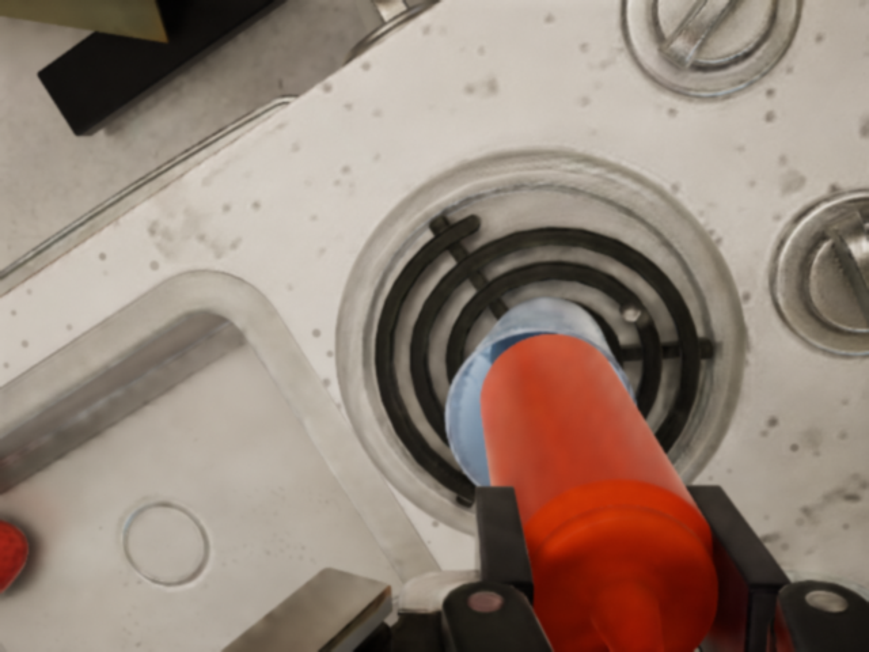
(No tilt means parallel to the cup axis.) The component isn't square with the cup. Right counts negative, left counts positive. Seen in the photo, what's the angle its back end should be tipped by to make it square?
7.8°

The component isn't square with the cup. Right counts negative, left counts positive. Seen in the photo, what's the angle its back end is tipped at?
-7.8°

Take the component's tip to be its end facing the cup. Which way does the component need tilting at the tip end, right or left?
Right

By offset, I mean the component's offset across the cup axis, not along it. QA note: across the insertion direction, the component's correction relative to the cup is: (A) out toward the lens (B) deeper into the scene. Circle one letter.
B

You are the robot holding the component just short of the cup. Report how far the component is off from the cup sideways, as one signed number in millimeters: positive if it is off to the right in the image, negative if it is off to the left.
+2 mm

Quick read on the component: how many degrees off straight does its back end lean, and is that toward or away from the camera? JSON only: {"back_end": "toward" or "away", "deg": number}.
{"back_end": "away", "deg": 4.0}
